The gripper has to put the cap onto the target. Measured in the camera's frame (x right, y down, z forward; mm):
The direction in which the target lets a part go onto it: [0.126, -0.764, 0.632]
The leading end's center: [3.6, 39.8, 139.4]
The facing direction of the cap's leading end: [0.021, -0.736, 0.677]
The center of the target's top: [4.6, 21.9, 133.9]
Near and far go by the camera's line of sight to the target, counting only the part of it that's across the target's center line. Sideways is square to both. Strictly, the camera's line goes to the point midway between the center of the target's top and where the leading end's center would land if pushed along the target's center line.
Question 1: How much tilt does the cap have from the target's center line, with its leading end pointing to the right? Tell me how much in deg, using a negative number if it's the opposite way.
-6
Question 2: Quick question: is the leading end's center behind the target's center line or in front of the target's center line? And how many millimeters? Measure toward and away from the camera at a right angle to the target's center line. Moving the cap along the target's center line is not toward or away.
Behind, 15.6 mm
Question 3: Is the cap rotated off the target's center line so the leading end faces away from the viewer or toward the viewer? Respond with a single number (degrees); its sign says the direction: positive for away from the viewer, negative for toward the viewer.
3
